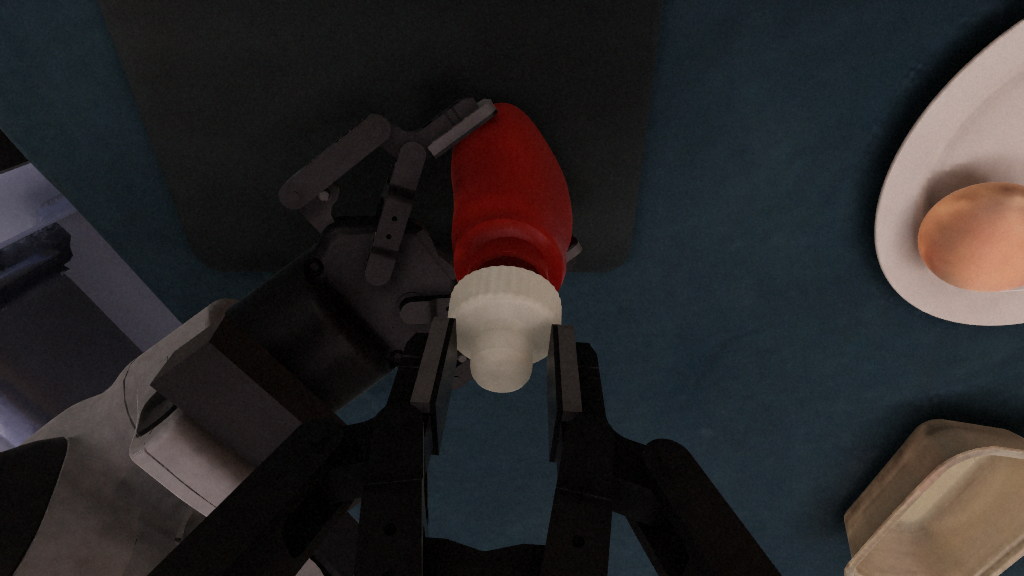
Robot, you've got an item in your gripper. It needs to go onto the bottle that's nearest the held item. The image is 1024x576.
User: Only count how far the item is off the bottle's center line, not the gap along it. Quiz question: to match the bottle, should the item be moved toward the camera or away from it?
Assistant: Toward it
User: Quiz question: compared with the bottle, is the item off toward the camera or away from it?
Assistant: Away from it
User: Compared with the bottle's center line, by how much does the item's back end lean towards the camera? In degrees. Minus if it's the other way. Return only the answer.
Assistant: -14
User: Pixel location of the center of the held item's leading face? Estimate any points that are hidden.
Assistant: (505, 305)
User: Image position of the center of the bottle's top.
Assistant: (507, 288)
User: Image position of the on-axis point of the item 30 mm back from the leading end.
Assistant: (500, 377)
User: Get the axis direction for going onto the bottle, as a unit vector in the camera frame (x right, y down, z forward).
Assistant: [0.03, -0.52, 0.85]
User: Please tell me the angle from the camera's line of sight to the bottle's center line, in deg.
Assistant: 32°
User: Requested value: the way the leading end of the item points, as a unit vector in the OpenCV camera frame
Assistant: [0.04, -0.71, 0.70]
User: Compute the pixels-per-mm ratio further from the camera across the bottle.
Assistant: 2.4
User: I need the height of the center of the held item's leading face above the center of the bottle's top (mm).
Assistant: 8 mm
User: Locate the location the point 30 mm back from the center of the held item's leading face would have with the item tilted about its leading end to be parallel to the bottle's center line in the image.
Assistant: (501, 361)
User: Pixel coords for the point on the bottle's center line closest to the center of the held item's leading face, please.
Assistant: (506, 300)
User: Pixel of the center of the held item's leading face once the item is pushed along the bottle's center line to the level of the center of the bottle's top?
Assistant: (506, 293)
